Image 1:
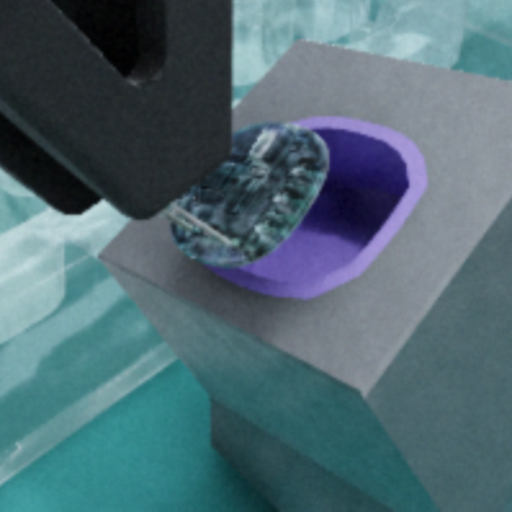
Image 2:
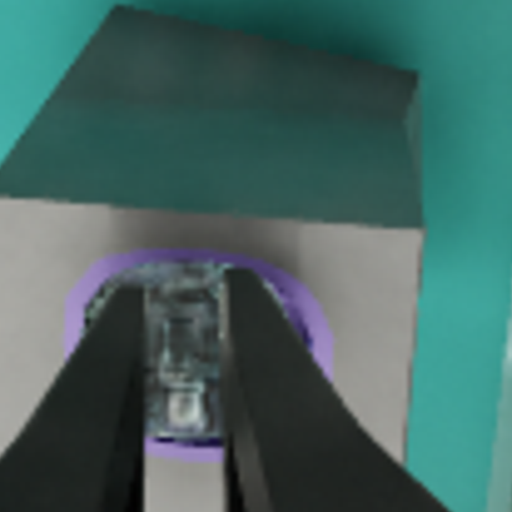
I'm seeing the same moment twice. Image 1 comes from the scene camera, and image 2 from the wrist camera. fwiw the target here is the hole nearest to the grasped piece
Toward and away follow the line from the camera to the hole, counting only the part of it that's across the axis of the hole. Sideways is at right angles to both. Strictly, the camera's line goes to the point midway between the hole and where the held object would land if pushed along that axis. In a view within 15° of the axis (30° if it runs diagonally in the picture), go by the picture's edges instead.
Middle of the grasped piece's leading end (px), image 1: (250, 193)
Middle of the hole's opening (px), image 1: (305, 199)
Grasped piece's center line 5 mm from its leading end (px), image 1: (225, 169)
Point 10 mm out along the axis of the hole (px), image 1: (273, 146)
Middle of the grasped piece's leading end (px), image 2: (184, 349)
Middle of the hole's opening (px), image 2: (193, 358)
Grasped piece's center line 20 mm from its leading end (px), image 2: (184, 437)
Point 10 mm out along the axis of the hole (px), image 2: (183, 407)
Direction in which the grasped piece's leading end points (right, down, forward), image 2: [0.03, -0.11, 0.99]
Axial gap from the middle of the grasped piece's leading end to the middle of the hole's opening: 0.8 cm
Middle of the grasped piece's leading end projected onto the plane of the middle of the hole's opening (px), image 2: (192, 312)
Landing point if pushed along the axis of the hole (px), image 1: (277, 235)
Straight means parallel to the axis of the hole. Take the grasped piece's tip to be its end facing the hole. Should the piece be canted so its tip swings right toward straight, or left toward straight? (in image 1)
Left
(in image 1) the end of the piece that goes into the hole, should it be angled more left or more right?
left
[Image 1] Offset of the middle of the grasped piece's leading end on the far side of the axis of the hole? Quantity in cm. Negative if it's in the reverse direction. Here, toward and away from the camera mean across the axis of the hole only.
-0.3
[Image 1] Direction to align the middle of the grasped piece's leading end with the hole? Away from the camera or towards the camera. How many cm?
Away, 0.3 cm
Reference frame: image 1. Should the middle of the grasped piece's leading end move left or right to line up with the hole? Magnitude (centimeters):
Right, 0.6 cm
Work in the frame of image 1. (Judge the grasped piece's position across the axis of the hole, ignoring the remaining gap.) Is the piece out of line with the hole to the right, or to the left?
left
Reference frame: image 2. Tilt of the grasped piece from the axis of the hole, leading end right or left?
Left
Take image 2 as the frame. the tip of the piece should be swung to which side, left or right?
right
